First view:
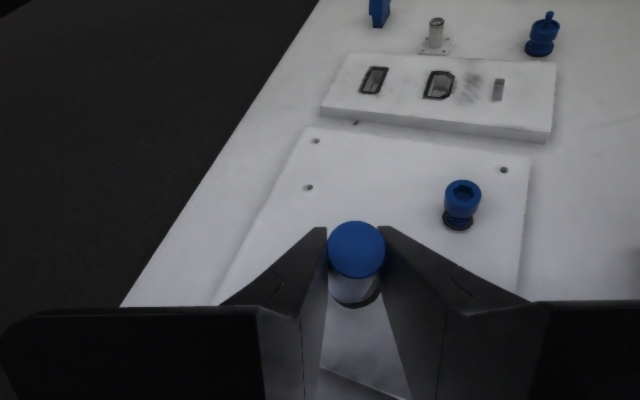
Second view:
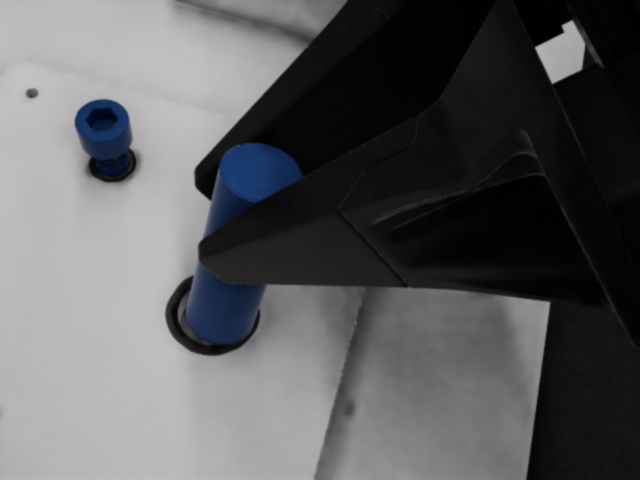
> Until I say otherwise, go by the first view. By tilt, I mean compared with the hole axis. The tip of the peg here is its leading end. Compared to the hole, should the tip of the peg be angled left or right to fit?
Right.
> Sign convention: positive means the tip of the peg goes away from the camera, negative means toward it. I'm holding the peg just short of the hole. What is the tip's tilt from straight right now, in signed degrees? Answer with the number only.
13.4
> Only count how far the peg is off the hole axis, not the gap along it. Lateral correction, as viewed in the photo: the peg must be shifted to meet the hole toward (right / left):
Right
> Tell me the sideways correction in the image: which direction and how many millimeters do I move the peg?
Right, 2.9 mm
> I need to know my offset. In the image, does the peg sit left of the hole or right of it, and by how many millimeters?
Left of it, 2.9 mm
